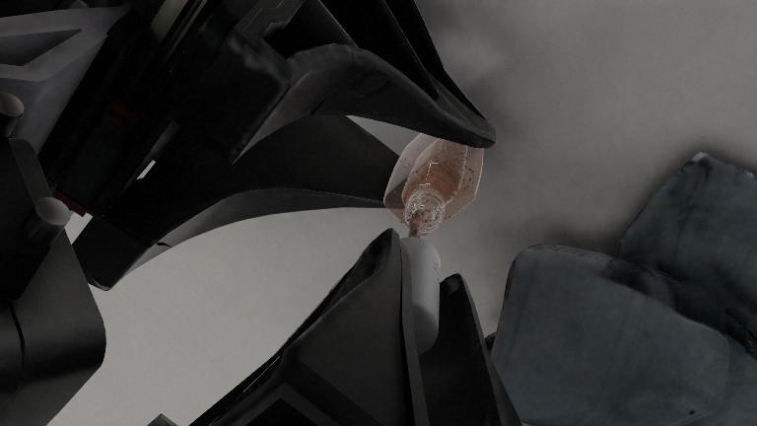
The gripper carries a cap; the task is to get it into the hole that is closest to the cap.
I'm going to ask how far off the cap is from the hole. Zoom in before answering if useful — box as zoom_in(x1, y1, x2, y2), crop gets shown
zoom_in(340, 150, 470, 280)
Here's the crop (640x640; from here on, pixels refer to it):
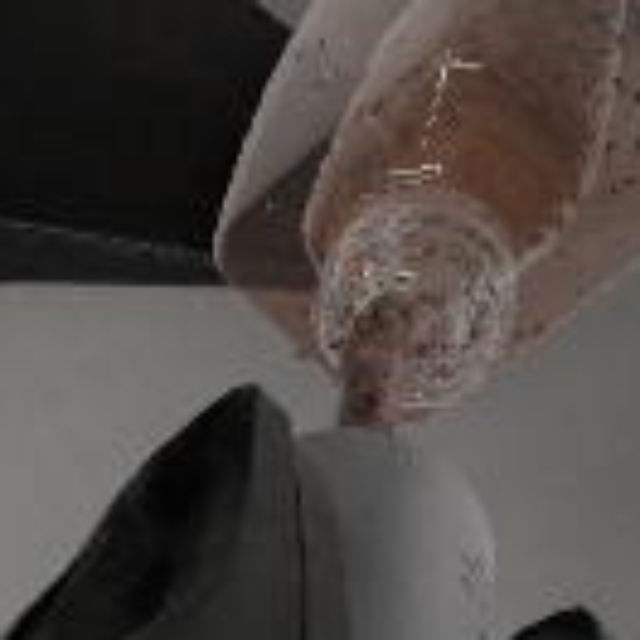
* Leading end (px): [377, 333]
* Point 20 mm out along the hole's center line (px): [349, 538]
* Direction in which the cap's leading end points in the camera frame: [0.10, -0.44, 0.89]
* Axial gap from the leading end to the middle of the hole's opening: 3 mm
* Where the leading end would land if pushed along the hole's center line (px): [385, 307]
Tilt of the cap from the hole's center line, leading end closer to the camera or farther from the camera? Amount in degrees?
Farther, 9°
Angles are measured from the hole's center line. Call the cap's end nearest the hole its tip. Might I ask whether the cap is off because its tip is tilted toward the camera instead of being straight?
No
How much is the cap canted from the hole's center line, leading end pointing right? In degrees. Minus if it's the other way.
-5
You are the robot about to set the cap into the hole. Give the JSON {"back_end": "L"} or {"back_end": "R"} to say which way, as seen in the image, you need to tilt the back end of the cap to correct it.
{"back_end": "L"}
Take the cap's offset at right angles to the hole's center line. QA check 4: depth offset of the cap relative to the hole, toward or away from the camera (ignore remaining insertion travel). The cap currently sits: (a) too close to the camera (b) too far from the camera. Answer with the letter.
a
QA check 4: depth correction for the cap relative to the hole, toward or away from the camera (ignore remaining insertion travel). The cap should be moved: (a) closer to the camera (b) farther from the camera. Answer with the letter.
b
